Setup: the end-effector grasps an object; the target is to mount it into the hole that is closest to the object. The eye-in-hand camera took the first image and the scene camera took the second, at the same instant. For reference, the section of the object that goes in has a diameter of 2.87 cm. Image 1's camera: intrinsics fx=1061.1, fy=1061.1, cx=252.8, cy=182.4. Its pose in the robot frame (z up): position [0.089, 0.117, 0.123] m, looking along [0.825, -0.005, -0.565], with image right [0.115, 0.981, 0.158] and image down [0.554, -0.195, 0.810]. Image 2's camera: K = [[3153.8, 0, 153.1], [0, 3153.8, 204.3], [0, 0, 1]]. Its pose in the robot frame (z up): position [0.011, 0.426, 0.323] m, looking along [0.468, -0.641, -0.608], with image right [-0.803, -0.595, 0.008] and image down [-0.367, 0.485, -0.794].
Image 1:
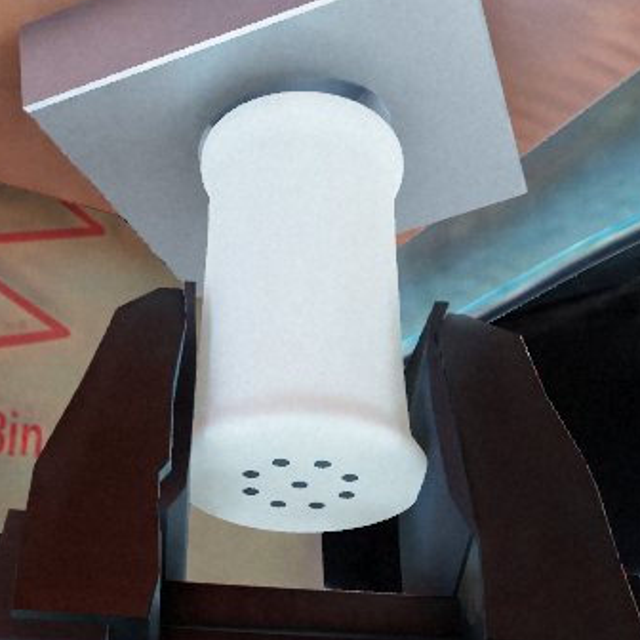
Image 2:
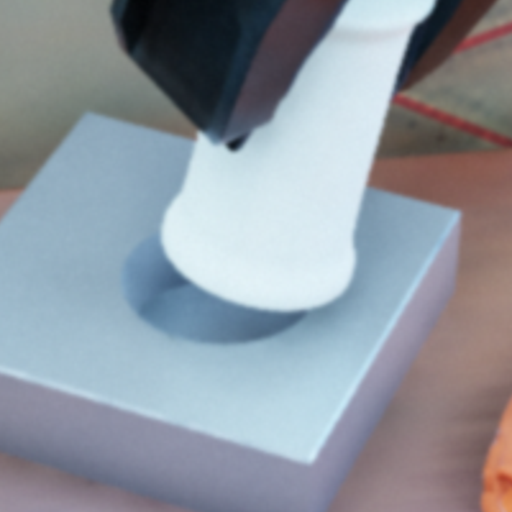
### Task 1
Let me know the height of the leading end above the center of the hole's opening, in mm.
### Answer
7.7

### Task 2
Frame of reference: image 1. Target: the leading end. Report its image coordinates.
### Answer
(301, 158)

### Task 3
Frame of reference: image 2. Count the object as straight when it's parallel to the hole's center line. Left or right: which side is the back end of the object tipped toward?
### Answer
Right

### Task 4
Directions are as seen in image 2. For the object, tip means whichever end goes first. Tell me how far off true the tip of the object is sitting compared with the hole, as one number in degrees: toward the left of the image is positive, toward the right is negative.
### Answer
11°

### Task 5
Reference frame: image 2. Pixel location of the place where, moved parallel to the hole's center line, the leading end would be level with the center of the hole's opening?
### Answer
(254, 296)

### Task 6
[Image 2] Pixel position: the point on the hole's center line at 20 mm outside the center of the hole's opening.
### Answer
(223, 173)

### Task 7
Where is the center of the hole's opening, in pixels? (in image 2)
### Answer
(220, 280)

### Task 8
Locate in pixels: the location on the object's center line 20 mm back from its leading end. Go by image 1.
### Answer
(300, 273)

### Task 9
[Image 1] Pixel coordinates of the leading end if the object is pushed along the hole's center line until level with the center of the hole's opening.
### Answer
(292, 117)

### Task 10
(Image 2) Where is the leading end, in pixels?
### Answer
(255, 256)

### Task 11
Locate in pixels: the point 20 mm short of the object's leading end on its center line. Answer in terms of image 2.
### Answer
(286, 142)

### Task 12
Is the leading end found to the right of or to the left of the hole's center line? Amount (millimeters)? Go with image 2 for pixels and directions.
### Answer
5.1 mm right

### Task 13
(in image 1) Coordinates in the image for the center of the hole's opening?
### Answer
(295, 142)

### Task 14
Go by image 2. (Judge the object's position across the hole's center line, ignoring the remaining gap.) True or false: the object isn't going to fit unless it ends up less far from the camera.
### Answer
False

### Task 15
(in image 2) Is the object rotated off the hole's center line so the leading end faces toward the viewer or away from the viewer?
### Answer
Toward

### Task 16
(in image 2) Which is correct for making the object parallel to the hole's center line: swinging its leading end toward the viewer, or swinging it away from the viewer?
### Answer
Away

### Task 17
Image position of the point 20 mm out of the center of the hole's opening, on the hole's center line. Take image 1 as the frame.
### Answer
(320, 253)
